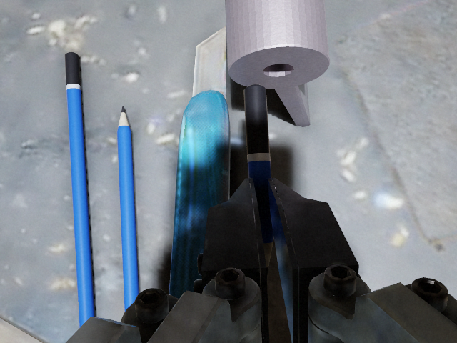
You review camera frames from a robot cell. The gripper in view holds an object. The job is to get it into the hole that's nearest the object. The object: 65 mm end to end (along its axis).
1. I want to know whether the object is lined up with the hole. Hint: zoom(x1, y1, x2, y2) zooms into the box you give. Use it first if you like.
zoom(170, 20, 340, 190)
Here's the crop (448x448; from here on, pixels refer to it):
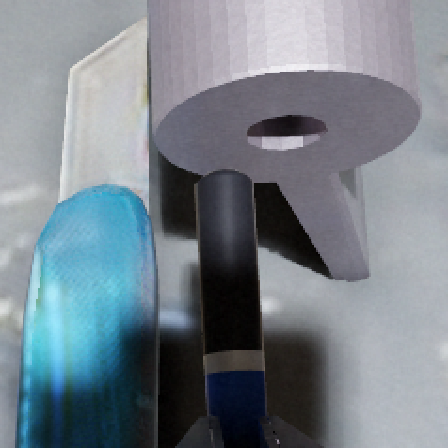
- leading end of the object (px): [223, 172]
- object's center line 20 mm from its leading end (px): [232, 326]
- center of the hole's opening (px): [285, 133]
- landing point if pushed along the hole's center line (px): [220, 117]
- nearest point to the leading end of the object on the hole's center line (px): [289, 185]

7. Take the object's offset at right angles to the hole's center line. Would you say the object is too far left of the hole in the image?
Yes
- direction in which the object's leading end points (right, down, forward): [-0.05, -1.00, 0.08]
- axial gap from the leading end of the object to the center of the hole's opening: 7.4 mm

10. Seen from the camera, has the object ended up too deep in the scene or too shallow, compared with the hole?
Too shallow

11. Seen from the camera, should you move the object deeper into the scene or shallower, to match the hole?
Deeper

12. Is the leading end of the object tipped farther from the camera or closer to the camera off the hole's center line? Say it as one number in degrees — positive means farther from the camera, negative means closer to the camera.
-6

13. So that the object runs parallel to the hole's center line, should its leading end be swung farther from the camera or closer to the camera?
farther
